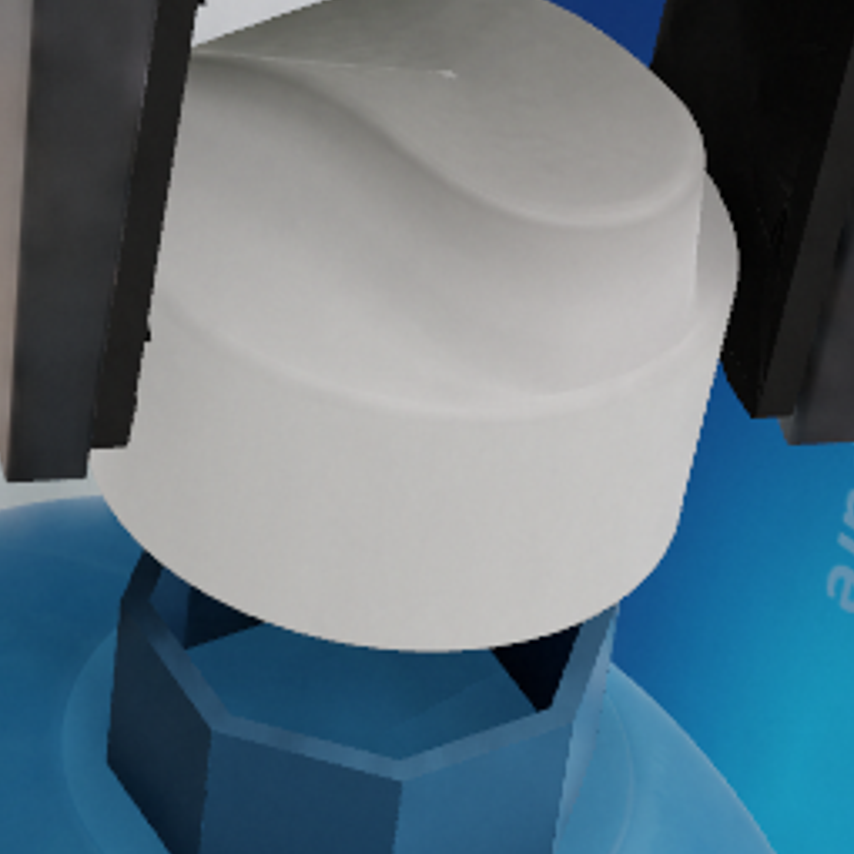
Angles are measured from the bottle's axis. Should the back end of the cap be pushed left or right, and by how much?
Left, 2°

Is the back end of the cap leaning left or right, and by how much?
Right, 2°

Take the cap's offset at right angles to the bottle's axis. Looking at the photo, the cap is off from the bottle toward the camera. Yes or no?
No

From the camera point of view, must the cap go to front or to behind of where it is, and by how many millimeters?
To front, 3 mm

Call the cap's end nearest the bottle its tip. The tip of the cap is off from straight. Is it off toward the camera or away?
toward

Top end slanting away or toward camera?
away

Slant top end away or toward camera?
toward
